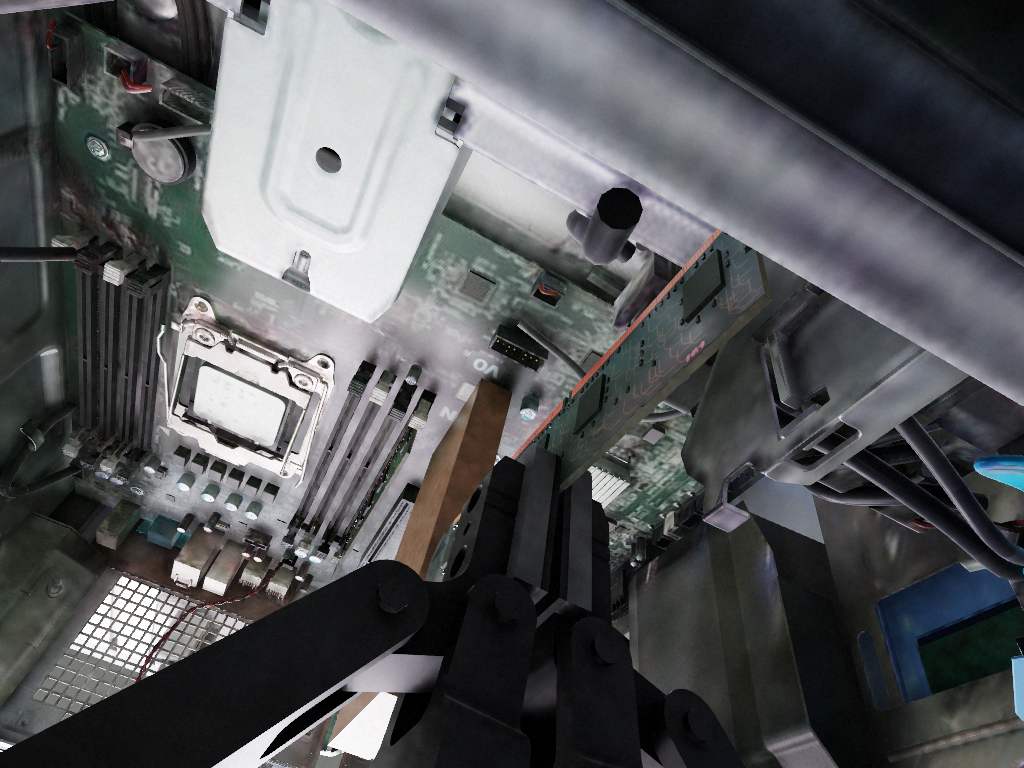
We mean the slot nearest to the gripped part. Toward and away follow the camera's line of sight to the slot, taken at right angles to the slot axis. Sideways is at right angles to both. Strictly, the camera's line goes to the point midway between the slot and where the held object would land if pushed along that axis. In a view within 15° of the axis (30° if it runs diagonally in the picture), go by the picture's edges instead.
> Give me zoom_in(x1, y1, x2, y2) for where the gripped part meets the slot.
zoom_in(300, 260, 720, 680)
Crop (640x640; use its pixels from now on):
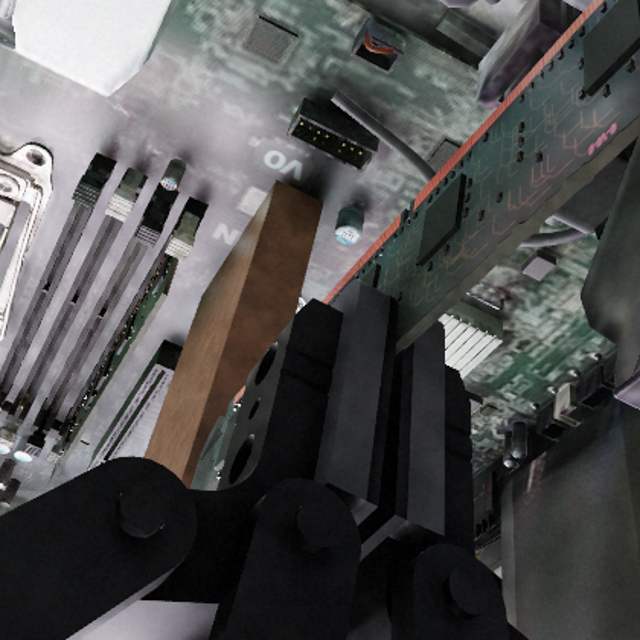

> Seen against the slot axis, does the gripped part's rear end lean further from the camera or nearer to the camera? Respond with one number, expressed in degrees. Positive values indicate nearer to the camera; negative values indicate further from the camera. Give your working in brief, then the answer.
Leading end at (212, 467)
50 mm back along its center line: (329, 348)
If it were straight, that would be at (322, 336)
The difference has a component of 4.6 px nearer to the camera
At about 4.48 px/mm, that's 4.6 / 4.48 = 1.0 mm
Its rear end leans asin(1.0 / 50) = 1° that way, so its leading end points further from the camera
=> 1

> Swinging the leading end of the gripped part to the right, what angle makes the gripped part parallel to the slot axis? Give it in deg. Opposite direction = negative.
2

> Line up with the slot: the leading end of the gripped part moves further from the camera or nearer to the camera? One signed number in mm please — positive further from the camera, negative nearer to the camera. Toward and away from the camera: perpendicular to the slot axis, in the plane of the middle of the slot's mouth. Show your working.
Leading end at (212, 467), slot at (202, 493)
Gap along the axis ≈ 12.8 mm
Pushed straight in, it lands at (190, 494)
Its miss has a component of 8.3 px nearer to the camera
Scale that way ≈ 4.3 px/mm
Offset = 8.3 / 4.3 = 1.9 mm
=> 1.9

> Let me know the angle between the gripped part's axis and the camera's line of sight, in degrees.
32

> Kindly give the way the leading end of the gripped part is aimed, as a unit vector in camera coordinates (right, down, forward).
[-0.46, 0.59, 0.66]
